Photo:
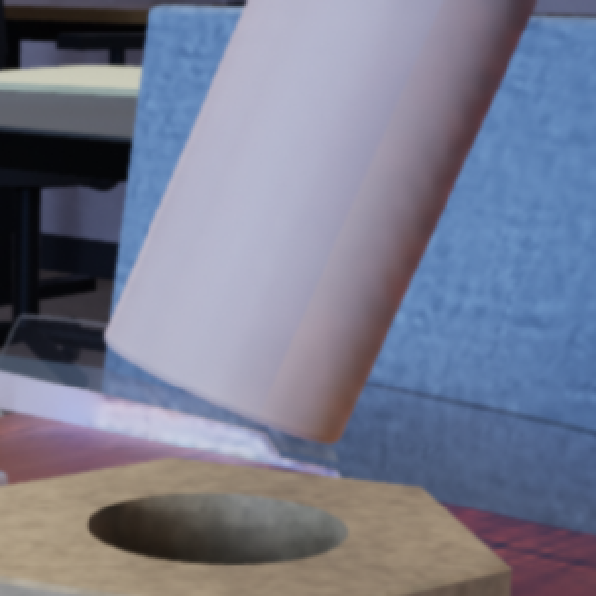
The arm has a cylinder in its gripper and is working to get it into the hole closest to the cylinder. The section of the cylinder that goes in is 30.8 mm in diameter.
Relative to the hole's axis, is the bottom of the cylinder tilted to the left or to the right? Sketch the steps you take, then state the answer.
Bottom at [219, 391]
30 mm back along its center line: [324, 155]
If it were straight, that would be at [227, 135]
The difference has a component of 98.2 px to the right
At about 8.74 px/mm, that's 98.2 / 8.74 = 11.2 mm
Its rear end leans asin(11.2 / 30) = 22° that way, so its bottom points to the left
So: left
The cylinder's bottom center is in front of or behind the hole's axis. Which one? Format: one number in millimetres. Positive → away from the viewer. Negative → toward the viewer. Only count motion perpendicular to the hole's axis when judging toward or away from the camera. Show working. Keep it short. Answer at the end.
Bottom at [219, 391], hole at [217, 526]
Gap along the axis ≈ 16.4 mm
Pushed straight in, it lands at [215, 526]
Its miss has a component of 0.1 px away from the viewer
Scale that way ≈ 2.25 px/mm
Offset = 0.1 / 2.25 = 0.0 mm
So: 0.0
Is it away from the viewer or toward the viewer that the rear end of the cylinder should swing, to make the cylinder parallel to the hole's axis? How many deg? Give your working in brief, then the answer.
If it were straight, the cylinder would be seen about 78° from end-on
It's seen about 84° from end-on
Its rear end leans 84 - 78 = 6° away from the viewer, so its bottom points toward the viewer
So: toward, 6 degrees
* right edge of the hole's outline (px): [350, 531]
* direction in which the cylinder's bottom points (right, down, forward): [-0.39, 0.91, 0.14]
